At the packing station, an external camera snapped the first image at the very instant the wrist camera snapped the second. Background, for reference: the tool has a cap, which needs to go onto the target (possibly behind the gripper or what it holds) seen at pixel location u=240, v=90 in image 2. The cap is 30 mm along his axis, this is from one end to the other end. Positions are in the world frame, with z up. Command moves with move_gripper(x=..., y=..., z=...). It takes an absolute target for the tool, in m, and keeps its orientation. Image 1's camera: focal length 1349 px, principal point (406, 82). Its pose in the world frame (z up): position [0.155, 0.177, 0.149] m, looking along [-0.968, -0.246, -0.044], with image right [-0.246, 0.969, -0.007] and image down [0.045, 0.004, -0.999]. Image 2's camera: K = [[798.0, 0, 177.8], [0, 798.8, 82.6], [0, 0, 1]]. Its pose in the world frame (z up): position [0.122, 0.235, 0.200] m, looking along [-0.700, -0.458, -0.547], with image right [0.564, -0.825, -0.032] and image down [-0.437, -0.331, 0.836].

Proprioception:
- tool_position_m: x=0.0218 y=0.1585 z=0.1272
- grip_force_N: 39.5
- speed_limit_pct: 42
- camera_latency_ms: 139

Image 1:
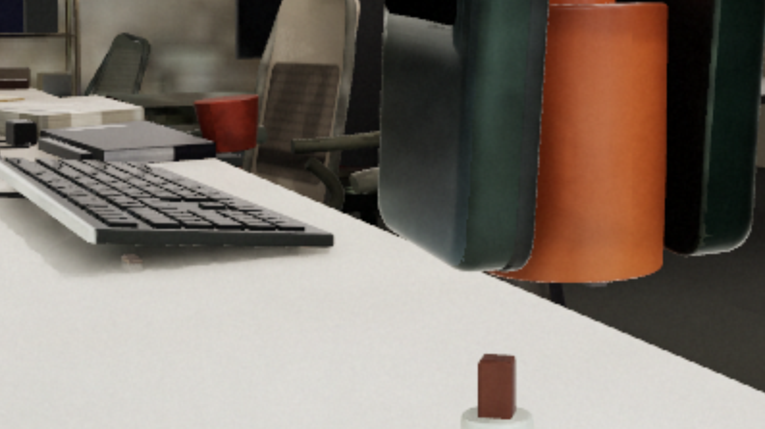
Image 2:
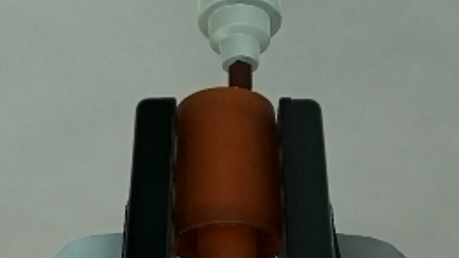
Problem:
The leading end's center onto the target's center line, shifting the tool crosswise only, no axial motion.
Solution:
move_gripper(x=0.0158, y=0.1501, z=0.1272)
